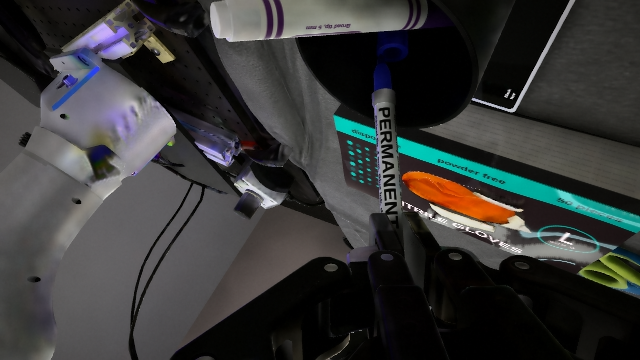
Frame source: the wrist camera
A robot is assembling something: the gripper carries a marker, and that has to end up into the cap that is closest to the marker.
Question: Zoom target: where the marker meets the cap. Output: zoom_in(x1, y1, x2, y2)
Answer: zoom_in(320, 0, 420, 100)
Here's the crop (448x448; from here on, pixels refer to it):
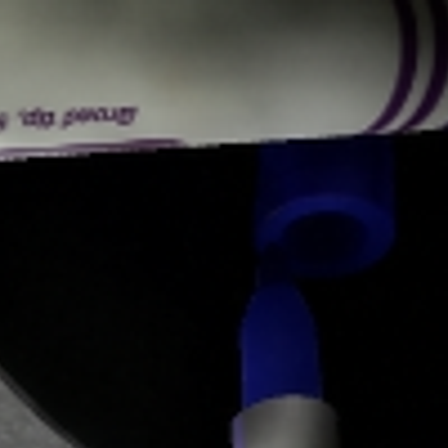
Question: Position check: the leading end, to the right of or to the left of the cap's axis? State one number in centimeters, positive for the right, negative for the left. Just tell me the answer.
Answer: -0.59
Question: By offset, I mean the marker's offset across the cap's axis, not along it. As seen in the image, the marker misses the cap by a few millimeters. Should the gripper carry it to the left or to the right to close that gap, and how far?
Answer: To the right, 5.9 mm
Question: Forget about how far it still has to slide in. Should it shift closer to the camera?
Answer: No
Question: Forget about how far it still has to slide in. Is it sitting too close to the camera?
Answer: Yes
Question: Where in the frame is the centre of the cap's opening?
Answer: [324, 239]
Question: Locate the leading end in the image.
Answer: [271, 245]
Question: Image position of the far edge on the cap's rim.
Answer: [323, 264]
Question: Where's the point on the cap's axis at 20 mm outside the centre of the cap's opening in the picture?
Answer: [322, 393]
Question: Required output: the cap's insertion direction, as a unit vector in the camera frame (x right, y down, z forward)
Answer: [0.06, -0.95, 0.29]
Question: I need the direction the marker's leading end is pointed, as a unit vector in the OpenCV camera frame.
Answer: [-0.01, -0.95, 0.31]
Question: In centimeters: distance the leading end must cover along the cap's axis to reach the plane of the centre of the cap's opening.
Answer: 0.17 cm
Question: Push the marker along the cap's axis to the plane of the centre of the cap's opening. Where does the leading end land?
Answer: [272, 232]
